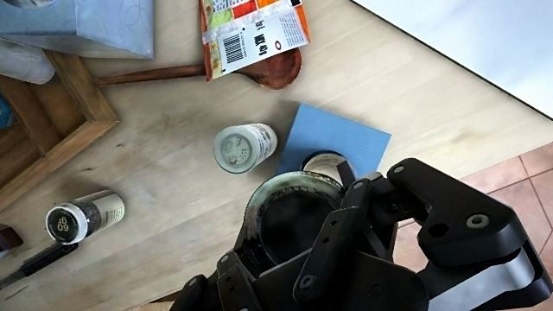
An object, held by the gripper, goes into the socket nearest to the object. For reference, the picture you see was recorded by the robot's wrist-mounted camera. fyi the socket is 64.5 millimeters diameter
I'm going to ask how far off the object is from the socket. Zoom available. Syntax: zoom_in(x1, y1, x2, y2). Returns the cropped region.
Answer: zoom_in(240, 90, 460, 310)
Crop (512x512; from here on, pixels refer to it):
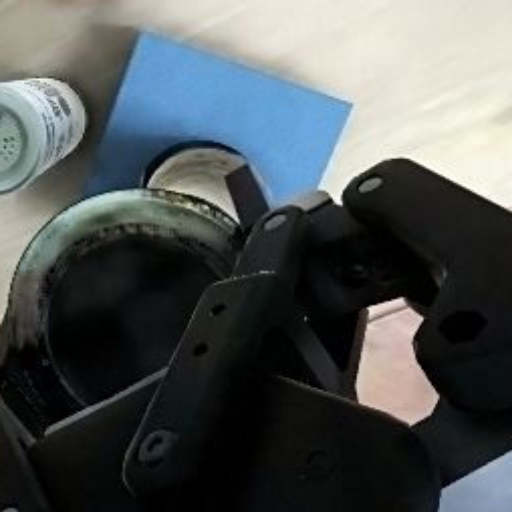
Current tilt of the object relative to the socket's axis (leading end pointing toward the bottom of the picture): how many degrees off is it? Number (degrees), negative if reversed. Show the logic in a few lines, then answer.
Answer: Leading end at (207, 209)
50 mm back along its center line: (199, 226)
If it were straight, that would be at (207, 235)
The difference has a component of 8.2 px toward the top of the picture
At about 2.3 px/mm, that's 8.2 / 2.3 = 3.6 mm
Its back end leans asin(3.6 / 50) = 4° that way, so its leading end points toward the bottom of the picture
Answer: 4
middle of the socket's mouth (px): (200, 202)
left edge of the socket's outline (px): (136, 199)
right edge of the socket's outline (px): (265, 204)
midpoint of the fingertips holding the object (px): (144, 254)
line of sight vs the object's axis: 9 degrees
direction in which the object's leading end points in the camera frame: [0.24, -0.06, 0.97]
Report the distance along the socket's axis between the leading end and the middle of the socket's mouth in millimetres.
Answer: Can't tell exactly from nearly end-on: about 0 to 25 mm. A look from the side would help.
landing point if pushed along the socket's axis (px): (207, 205)
